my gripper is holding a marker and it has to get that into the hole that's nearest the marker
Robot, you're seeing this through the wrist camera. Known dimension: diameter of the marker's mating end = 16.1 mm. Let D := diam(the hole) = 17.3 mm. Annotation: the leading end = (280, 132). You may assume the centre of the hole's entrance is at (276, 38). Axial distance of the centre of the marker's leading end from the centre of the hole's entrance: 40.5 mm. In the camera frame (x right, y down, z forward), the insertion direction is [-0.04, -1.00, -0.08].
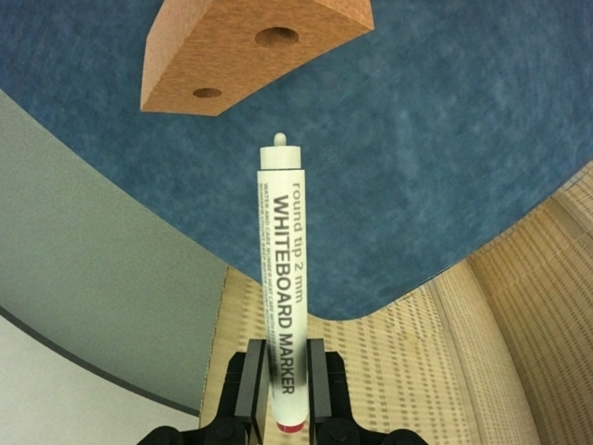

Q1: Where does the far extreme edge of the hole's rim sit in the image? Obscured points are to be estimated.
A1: (277, 48)
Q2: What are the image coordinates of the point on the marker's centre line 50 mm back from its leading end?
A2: (284, 274)
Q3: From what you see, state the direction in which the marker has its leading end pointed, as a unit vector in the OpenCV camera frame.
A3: [-0.02, -0.98, -0.18]
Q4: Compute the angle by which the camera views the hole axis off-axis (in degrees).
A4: 60°
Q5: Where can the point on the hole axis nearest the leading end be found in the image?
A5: (279, 136)
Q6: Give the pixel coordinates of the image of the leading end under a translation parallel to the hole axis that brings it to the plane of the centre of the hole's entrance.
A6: (277, 30)
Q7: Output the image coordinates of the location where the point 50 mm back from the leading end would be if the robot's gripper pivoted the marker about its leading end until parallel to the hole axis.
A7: (285, 278)
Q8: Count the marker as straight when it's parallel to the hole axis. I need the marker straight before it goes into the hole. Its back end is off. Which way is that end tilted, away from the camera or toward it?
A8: Away from the camera.
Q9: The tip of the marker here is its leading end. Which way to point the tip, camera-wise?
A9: Away from the camera.
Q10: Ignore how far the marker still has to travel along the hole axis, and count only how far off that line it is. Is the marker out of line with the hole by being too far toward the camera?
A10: Yes
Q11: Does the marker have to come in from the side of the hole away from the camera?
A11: No
